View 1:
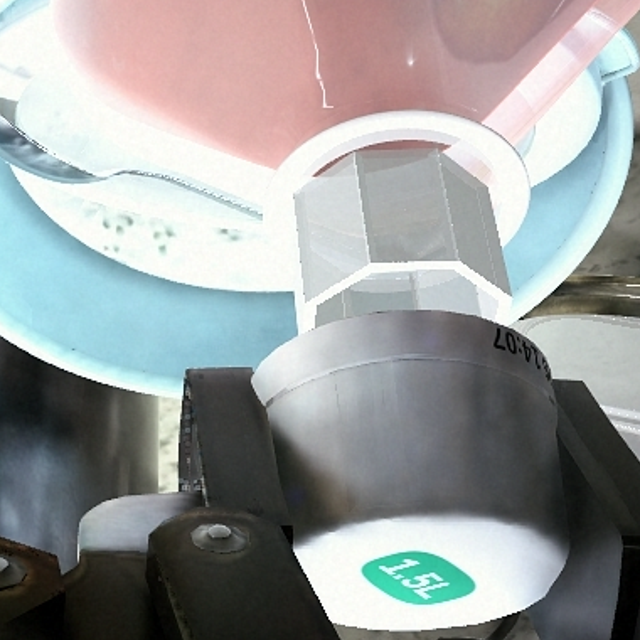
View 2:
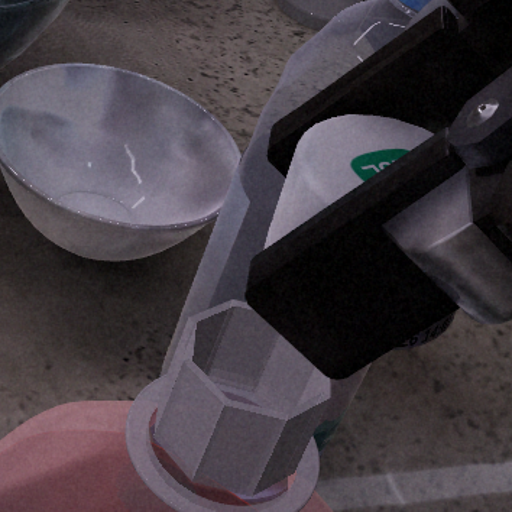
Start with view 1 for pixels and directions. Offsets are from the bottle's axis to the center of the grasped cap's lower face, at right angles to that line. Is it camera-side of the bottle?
Yes.
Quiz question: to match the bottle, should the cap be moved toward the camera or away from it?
Away from it
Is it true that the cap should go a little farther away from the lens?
Yes
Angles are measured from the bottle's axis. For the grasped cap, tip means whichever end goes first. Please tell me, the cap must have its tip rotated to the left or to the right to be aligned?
To the left.
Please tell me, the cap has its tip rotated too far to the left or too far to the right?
Too far to the right.
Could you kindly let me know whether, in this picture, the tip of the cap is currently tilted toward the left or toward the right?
The tip is tilted toward the right.
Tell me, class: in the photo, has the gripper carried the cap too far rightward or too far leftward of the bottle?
It has carried it too far leftward.
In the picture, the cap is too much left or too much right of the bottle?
Too much left
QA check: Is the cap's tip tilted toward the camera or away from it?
The tip is tilted 6° toward the camera.
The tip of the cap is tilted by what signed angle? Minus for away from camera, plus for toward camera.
+6°
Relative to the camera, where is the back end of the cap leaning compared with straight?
Away from the camera
